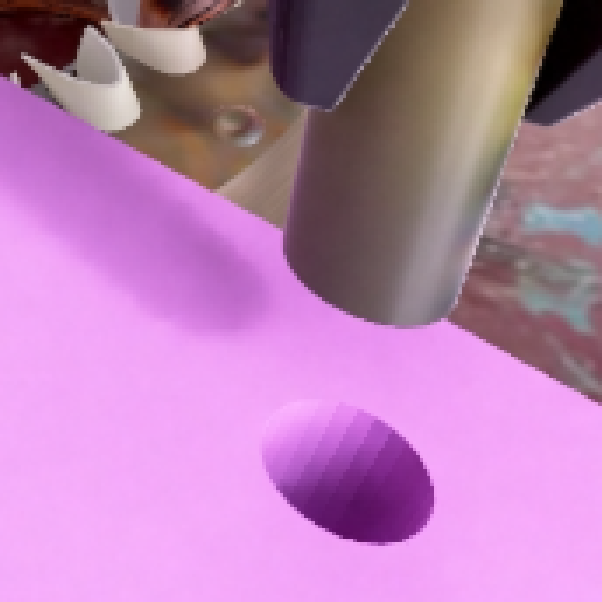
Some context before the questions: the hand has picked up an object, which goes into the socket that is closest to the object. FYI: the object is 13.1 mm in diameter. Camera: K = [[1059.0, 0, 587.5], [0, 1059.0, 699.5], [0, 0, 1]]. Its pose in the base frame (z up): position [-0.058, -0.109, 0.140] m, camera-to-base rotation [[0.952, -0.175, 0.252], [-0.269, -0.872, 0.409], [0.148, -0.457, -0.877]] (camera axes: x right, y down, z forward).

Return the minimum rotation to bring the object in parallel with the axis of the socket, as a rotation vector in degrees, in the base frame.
[5, 8, -2]
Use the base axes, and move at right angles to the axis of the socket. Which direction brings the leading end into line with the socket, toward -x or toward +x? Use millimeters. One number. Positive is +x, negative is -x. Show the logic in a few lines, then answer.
Move to the right ≈ 5.6 mm, along [0.80, -0.49, -0.36]
Move away from the viewer ≈ -7.2 mm, along [0.44, 0.87, -0.20]
x: 5.6 × 0.8 + -7.2 × 0.44 = 1.3 mm
=> 1.3
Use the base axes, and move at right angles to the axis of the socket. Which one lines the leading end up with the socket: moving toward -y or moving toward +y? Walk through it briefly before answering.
Move to the right ≈ 5.6 mm, along [0.80, -0.49, -0.36]
Move away from the viewer ≈ -7.2 mm, along [0.44, 0.87, -0.20]
y: 5.6 × -0.49 + -7.2 × 0.87 = -9.0 mm
=> -y
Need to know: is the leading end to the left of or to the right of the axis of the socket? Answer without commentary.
left
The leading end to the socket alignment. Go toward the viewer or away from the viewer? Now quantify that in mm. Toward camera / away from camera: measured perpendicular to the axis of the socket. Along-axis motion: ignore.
7.2 mm toward
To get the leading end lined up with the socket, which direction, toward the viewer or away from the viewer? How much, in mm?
7.2 mm toward
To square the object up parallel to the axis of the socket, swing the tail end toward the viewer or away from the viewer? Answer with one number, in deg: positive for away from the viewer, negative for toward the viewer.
-1
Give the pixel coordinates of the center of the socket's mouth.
(351, 470)
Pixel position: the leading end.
(372, 270)
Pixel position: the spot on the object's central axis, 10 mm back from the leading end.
(407, 143)
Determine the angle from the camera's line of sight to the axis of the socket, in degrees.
47
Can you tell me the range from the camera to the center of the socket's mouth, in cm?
8.8 cm
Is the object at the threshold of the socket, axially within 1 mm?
no
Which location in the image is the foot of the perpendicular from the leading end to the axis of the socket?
(413, 363)
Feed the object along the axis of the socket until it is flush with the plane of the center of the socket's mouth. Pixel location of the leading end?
(316, 382)
